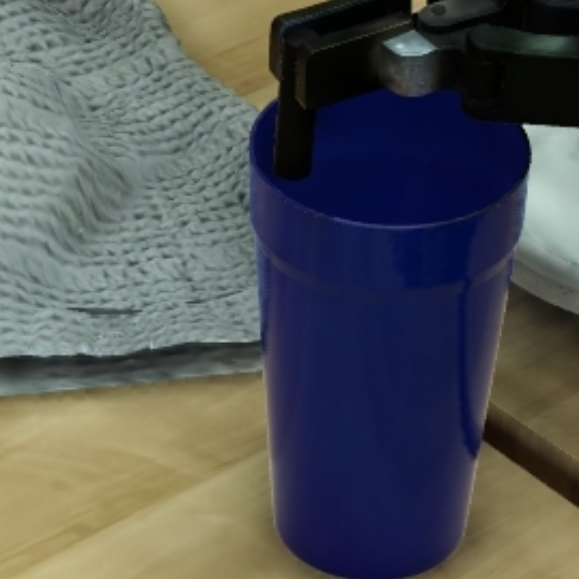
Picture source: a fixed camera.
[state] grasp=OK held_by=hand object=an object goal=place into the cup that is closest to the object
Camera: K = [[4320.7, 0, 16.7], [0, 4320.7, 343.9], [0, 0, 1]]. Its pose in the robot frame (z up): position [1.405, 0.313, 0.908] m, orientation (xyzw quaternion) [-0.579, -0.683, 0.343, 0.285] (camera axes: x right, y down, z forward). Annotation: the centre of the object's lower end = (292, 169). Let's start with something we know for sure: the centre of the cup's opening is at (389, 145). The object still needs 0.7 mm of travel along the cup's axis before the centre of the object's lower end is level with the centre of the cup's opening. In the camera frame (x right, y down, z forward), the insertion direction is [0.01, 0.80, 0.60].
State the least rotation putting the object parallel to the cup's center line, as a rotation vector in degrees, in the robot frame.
[2, 0, 0]
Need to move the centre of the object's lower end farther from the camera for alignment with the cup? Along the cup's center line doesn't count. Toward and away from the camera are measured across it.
yes
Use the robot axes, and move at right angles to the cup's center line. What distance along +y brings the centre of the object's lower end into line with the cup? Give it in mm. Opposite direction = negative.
28.2
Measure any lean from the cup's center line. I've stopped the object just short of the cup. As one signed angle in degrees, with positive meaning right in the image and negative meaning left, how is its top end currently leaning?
2°
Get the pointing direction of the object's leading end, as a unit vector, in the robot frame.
[0.00, -0.03, -1.00]
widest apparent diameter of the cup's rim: 273 px
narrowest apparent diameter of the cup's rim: 154 px
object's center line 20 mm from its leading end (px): (296, 115)
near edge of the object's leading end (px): (291, 180)
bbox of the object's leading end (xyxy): [272, 158, 311, 180]
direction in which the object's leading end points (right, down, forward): [-0.02, 0.79, 0.61]
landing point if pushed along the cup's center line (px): (292, 171)
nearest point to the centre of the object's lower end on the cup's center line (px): (390, 144)
